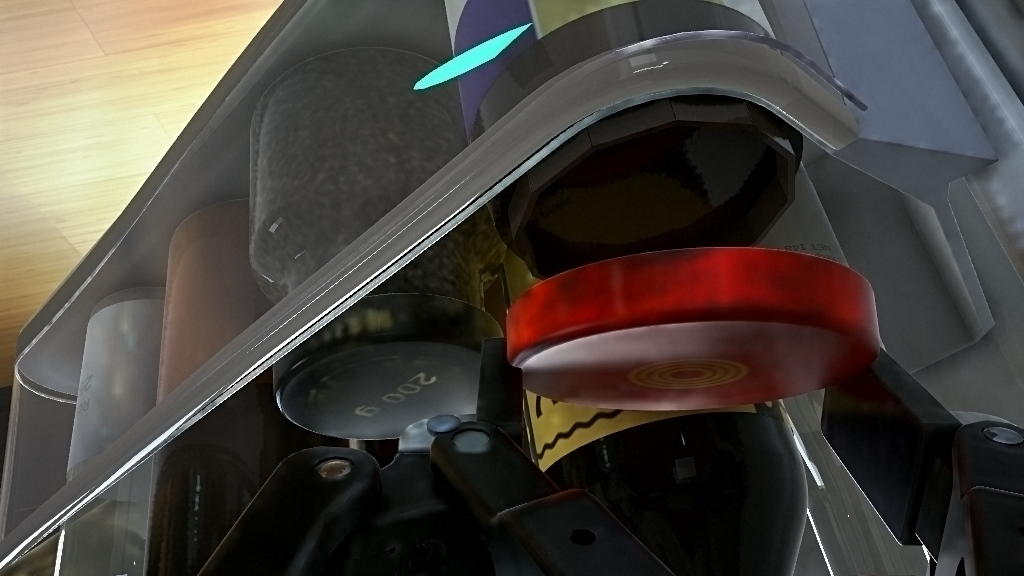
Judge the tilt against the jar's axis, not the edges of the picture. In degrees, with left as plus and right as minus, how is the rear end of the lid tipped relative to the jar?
+12°
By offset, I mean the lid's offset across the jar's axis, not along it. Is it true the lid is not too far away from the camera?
Yes
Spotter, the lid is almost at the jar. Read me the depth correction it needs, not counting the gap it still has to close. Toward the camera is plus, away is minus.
-4 mm
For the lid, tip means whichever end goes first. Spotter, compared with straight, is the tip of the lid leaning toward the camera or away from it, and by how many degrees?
Toward the camera, 7°
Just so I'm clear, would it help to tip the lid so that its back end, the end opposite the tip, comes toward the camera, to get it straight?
Yes
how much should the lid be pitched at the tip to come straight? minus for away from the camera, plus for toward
-7°
